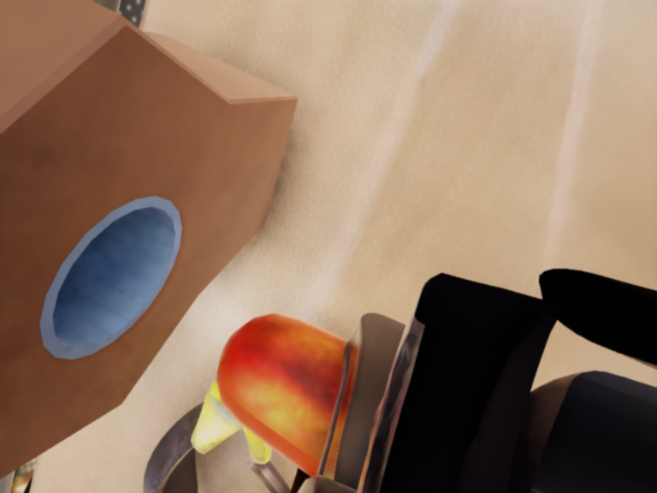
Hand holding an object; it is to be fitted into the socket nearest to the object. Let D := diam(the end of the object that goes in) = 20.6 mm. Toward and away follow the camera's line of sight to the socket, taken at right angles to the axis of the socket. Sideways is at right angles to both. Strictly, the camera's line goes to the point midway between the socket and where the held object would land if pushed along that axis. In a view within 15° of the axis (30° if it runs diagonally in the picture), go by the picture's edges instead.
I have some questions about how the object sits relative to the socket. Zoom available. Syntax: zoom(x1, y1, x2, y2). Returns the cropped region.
zoom(0, 93, 400, 493)
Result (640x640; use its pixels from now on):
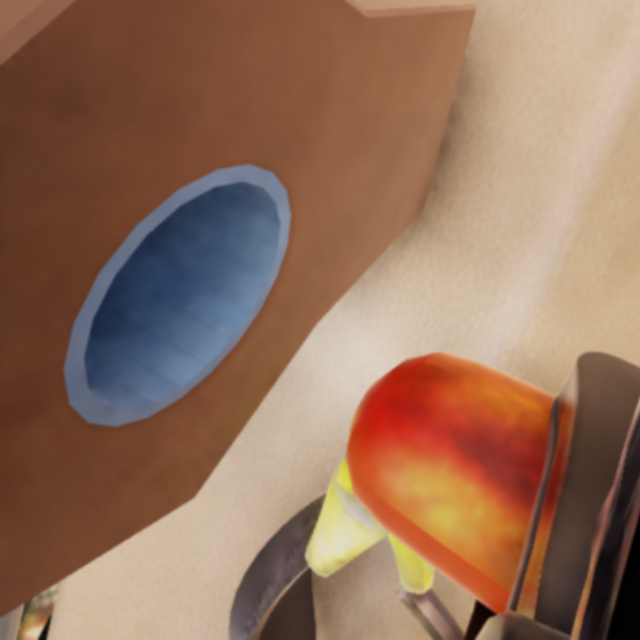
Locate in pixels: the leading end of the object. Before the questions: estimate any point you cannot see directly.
(369, 401)
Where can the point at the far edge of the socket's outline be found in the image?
(244, 322)
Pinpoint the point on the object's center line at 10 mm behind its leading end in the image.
(448, 449)
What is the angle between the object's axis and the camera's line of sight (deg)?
74
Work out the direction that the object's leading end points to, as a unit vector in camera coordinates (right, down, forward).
[-0.87, -0.46, 0.19]
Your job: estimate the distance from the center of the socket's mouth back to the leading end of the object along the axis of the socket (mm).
15.1
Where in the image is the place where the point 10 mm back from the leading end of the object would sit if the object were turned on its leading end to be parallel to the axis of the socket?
(450, 447)
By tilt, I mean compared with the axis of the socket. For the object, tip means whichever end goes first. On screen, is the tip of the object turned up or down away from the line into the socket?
up
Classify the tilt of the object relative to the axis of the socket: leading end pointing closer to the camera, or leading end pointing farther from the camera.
farther
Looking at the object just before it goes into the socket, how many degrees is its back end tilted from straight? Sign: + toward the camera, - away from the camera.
+3°
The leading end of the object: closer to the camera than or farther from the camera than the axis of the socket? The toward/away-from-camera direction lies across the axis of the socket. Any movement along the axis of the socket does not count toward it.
farther
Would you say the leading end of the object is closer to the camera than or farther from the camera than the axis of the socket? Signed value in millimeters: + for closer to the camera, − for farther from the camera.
-14.7
